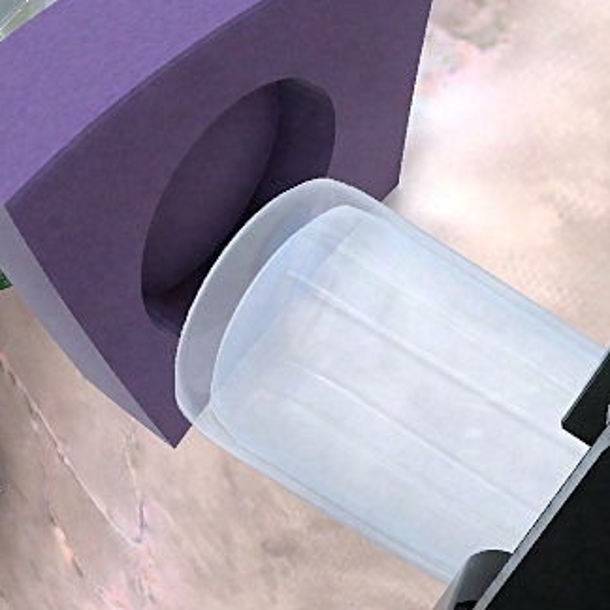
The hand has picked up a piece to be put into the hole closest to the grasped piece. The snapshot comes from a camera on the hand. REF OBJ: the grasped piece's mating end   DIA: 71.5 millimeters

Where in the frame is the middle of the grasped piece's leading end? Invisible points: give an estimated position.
[255, 294]

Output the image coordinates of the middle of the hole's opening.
[246, 212]

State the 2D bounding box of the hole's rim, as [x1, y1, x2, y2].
[141, 78, 335, 338]

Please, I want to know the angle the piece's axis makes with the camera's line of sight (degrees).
69°

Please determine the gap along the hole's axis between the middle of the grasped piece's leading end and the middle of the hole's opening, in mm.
13.8 mm

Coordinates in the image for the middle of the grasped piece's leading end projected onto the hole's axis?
[285, 236]

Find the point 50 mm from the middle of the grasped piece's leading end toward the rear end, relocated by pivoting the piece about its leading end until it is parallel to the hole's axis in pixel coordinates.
[416, 397]

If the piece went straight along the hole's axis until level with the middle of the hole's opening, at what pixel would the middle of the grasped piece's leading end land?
[217, 269]

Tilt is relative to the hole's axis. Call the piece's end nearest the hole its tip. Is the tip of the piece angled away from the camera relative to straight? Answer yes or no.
no

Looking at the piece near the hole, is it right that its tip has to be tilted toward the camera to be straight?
No

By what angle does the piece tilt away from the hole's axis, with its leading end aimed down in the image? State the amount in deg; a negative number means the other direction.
-1

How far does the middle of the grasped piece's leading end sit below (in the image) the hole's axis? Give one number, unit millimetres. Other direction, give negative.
16.2

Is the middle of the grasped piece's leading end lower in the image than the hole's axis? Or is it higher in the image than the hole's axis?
Lower

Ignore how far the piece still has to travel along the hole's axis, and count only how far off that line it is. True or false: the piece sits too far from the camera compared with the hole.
True
